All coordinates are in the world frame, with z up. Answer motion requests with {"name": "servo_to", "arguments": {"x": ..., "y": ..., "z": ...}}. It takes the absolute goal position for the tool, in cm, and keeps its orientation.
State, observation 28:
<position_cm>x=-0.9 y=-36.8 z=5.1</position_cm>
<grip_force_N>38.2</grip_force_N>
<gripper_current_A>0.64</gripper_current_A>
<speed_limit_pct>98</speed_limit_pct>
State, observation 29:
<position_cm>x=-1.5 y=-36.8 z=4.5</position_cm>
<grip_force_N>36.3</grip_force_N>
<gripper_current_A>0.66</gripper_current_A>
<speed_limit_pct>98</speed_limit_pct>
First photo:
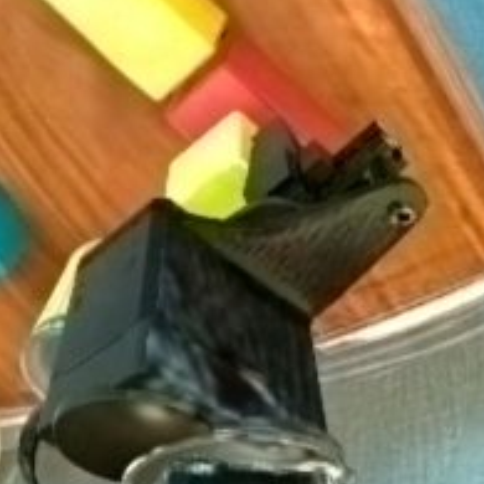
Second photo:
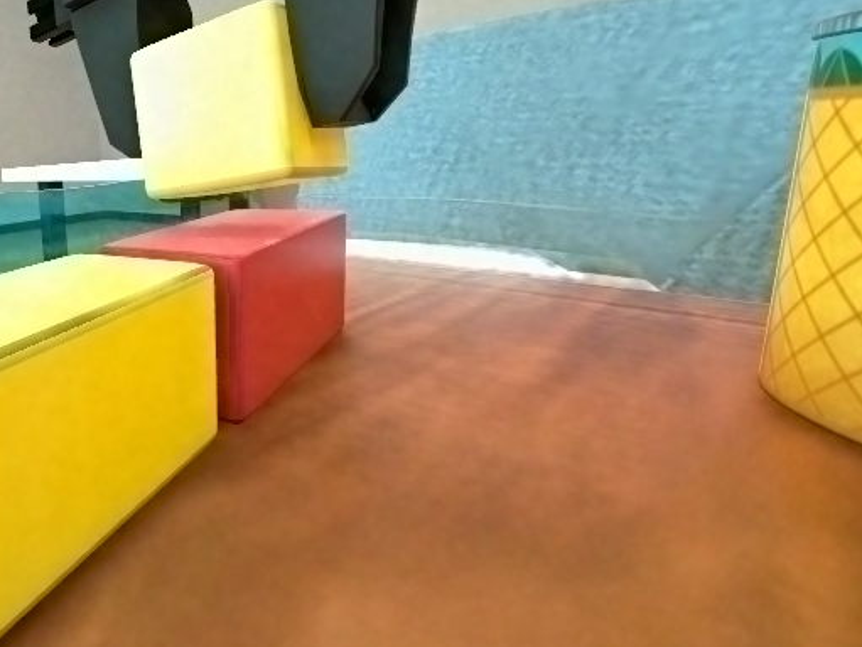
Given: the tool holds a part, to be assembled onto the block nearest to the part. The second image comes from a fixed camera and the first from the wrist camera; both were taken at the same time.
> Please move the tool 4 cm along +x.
{"name": "servo_to", "arguments": {"x": 2.5, "y": -36.8, "z": 4.5}}

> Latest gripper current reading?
0.66 A

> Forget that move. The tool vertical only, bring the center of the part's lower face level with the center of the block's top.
{"name": "servo_to", "arguments": {"x": -1.5, "y": -36.8, "z": 3.6}}
